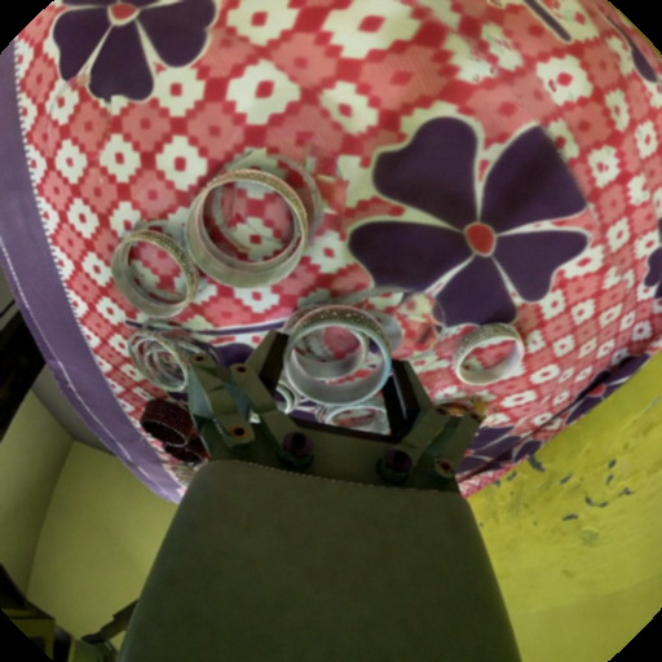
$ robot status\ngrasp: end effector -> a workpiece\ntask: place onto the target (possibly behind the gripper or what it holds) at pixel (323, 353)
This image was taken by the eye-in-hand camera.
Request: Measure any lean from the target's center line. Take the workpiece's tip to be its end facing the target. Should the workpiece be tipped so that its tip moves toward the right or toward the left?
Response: Its tip should move toward the left.
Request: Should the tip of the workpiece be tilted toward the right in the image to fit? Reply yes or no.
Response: no
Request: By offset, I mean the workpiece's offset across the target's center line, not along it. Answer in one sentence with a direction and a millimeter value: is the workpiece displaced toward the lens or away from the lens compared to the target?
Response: It is displaced 19 mm toward the lens.
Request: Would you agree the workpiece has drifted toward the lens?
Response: Yes
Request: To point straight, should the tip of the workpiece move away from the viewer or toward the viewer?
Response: toward
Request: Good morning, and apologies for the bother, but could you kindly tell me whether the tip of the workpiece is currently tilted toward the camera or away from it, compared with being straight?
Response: Away
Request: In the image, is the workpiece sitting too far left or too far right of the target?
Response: Right
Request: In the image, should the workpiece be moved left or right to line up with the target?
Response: Left
